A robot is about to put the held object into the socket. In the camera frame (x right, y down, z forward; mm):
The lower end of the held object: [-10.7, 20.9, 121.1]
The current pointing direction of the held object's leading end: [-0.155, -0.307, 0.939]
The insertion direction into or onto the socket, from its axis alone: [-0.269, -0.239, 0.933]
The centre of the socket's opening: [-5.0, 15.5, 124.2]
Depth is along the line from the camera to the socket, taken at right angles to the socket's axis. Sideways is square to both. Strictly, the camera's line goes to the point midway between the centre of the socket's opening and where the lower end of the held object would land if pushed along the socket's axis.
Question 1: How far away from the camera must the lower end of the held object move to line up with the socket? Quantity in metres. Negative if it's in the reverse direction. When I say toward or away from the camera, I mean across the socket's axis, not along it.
-0.0010
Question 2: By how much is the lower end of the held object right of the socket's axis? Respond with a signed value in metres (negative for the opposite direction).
-0.0080
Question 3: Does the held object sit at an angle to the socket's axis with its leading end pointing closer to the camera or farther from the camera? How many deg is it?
Closer, 0.5°
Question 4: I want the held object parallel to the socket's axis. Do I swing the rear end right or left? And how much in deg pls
Right, 7.6°
